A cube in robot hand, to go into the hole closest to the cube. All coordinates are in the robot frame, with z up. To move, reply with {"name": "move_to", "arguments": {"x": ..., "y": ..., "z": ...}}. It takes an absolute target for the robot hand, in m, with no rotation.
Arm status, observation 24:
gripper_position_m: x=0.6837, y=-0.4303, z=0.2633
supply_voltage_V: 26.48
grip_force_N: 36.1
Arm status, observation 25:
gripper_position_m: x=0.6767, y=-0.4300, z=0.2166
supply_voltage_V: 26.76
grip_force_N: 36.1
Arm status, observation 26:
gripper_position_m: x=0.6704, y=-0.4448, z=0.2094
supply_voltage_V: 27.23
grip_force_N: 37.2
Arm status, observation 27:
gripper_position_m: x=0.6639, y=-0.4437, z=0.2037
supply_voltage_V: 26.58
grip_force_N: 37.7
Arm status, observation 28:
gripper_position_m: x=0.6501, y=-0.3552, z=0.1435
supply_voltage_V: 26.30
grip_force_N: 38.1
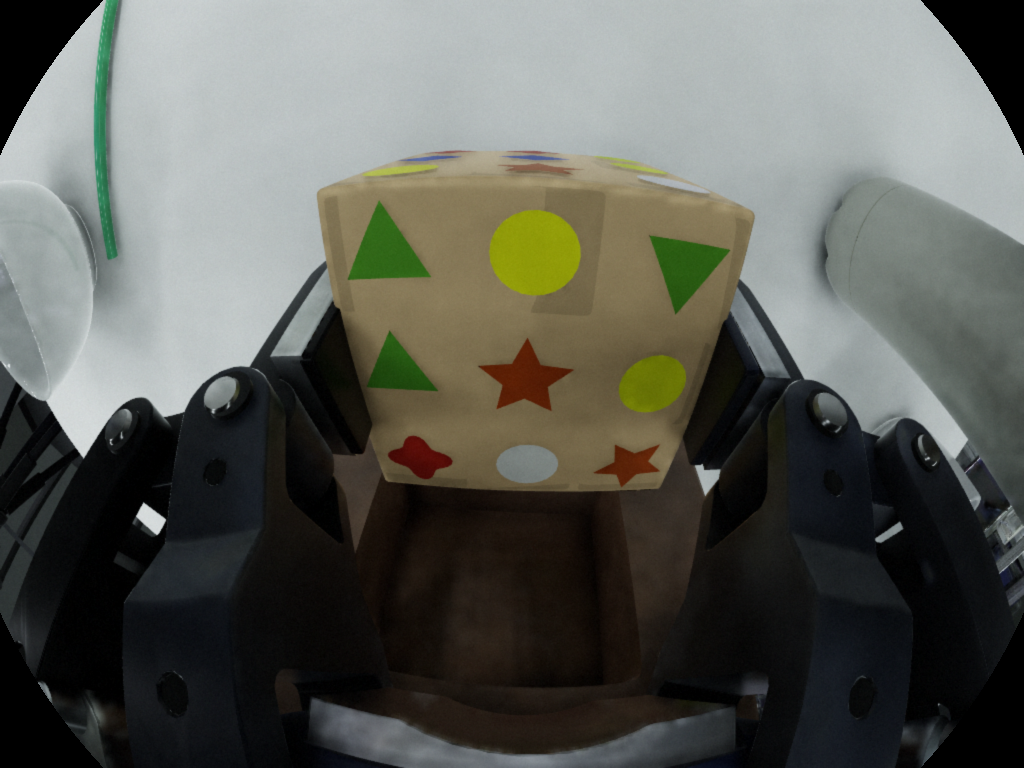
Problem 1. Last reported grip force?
38.1 N
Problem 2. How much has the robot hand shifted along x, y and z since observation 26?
x=-0.0203, y=0.0896, z=-0.0659
